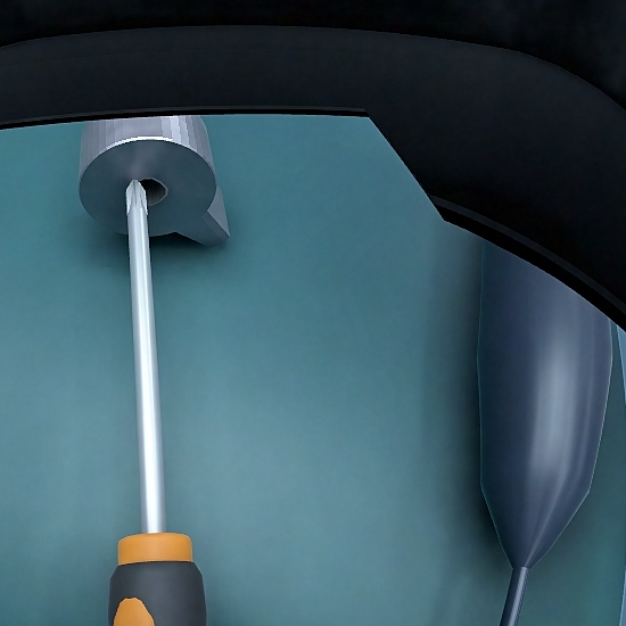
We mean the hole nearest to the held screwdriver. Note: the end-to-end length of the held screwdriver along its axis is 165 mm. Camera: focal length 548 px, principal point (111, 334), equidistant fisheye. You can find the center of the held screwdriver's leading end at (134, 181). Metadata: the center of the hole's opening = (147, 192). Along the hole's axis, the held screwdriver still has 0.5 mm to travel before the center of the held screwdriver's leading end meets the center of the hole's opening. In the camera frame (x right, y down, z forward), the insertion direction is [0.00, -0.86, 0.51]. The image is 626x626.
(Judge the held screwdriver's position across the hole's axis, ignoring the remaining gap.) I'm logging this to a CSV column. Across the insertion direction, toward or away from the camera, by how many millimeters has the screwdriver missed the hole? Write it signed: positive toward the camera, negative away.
4.1

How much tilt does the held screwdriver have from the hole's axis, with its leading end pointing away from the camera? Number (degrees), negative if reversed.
1

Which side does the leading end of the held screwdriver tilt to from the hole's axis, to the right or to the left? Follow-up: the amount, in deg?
1° left

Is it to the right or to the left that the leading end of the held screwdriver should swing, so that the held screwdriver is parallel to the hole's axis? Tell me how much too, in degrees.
1° right
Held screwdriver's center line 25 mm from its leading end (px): (140, 264)
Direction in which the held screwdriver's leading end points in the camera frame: [-0.02, -0.85, 0.52]
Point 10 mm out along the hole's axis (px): (149, 222)
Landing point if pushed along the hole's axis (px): (134, 180)
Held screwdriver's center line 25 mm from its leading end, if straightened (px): (138, 265)
